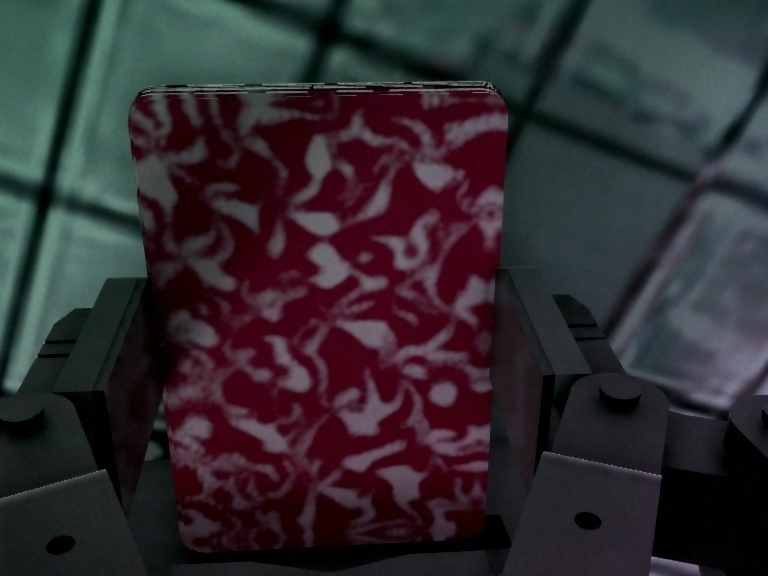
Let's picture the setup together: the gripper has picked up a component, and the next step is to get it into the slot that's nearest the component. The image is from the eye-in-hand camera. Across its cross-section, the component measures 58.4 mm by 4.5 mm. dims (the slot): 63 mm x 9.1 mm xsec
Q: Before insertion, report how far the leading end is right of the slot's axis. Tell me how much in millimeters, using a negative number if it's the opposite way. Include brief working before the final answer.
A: Leading end at (333, 538), slot at (350, 540)
Gap along the axis ≈ 0.9 mm
Pushed straight in, it lands at (333, 542)
Its miss has a component of 16.5 px left
Scale that way ≈ 5.11 px/mm
Offset = 16.5 / 5.11 = 3.2 mm
Answer: -3.2
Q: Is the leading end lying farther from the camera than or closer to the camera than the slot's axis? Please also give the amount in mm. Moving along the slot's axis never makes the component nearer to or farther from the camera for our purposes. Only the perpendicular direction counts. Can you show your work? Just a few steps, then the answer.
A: Leading end at (333, 538), slot at (350, 540)
Gap along the axis ≈ 0.9 mm
Pushed straight in, it lands at (333, 542)
Its miss has a component of 0.6 px closer to the camera
Scale that way ≈ 3.8 px/mm
Offset = 0.6 / 3.8 = 0.2 mm
Answer: closer, 0.2 mm
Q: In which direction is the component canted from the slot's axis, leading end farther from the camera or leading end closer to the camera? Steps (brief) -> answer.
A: Leading end at (333, 538)
50 mm back along its center line: (326, 311)
If it were straight, that would be at (326, 322)
The difference has a component of 11.3 px farther from the camera
At about 3.12 px/mm, that's 11.3 / 3.12 = 3.6 mm
Its rear end leans asin(3.6 / 50) = 4° that way, so its leading end points closer to the camera
Answer: closer
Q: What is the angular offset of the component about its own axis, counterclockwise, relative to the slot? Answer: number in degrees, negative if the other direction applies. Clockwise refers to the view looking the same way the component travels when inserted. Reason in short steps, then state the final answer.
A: Across its leading end, its midline runs from (189, 545) to (475, 532)
Matched to the slot, that would run from (189, 547) to (474, 530)
So it's rolled about 1° clockwise
Answer: -1
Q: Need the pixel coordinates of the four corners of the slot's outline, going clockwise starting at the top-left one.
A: (190, 533), (503, 514), (513, 547), (185, 568)
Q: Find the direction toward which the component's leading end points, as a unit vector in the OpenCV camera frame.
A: [0.00, 0.90, 0.44]
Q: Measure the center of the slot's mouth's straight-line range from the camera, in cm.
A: 18.2 cm
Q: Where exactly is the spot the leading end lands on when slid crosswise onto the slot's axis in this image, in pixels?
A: (350, 537)
